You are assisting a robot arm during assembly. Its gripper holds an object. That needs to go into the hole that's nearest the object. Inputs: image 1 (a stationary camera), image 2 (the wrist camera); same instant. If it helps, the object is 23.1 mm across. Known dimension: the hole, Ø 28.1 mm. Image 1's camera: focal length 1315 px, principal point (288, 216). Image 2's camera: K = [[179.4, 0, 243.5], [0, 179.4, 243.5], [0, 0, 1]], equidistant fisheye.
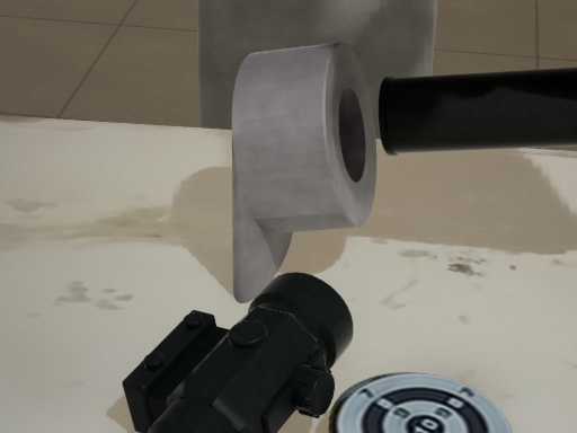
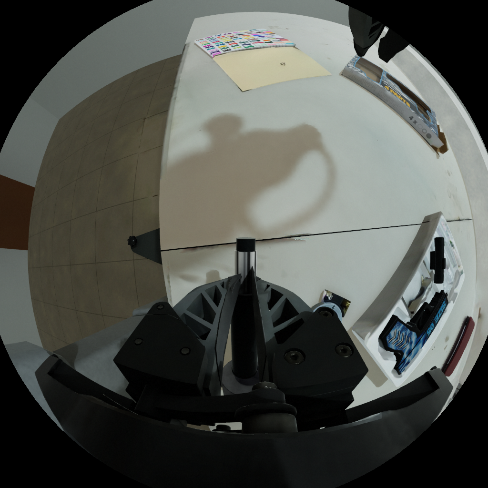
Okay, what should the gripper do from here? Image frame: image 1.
Swing the object's back end 2.8 degrees up in the image, pivoting on its leading end. Move the object 4.3 mm down in the image and 2.7 mm toward the camera. Then guide it straight in.
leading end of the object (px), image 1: (387, 116)
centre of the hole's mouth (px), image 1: (352, 134)
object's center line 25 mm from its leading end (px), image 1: (471, 112)
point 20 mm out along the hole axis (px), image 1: (419, 128)
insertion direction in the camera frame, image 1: [-0.94, 0.07, 0.32]
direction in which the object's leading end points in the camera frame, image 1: [-0.95, 0.03, 0.32]
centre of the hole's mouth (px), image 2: (249, 374)
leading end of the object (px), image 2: (244, 369)
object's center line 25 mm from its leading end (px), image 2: (244, 350)
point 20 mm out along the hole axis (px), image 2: (249, 361)
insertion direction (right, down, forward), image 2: [0.02, 0.99, 0.17]
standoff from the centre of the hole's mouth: 10.2 mm
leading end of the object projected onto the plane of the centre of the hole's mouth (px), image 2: (244, 376)
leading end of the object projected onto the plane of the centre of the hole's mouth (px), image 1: (353, 119)
